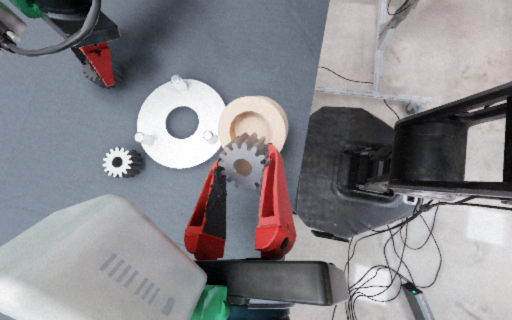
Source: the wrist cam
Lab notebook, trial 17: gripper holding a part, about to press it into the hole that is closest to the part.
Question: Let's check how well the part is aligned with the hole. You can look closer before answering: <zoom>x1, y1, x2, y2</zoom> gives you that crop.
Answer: <zoom>200, 110, 310, 220</zoom>
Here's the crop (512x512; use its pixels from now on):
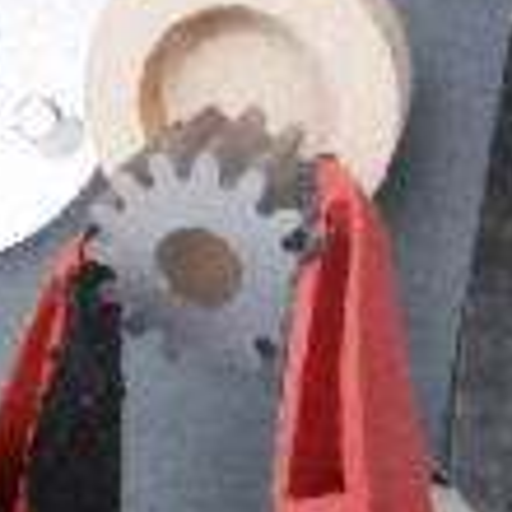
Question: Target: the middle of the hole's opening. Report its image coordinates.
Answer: [232, 109]
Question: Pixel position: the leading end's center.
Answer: [246, 208]
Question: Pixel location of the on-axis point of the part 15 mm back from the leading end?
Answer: [219, 241]
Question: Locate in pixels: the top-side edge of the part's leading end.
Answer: [242, 100]
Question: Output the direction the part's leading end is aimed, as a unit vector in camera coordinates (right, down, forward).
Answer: [0.30, -0.42, 0.86]
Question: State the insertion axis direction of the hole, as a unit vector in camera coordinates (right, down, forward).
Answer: [0.24, -0.34, 0.91]
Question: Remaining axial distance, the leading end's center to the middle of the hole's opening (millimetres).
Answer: Hard to tell at this size: probably 20 to 39 mm. A closer look would help.
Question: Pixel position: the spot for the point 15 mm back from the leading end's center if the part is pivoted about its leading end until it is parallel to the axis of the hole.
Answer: [224, 234]
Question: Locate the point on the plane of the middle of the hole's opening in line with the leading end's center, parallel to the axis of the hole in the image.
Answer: [275, 173]
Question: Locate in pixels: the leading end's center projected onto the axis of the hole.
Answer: [197, 136]
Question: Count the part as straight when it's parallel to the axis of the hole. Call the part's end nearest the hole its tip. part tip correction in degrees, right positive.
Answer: -3.7
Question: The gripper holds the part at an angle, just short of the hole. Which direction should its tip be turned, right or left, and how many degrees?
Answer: Left, 3.7 degrees
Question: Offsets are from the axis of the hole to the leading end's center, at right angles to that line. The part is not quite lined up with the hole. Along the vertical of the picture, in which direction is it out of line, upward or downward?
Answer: Downward
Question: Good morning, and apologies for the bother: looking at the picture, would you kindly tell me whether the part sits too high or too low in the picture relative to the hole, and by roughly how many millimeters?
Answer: Too low, by 14 mm
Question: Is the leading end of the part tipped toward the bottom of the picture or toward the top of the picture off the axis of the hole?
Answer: up
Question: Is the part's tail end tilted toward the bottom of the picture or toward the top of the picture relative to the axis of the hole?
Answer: down
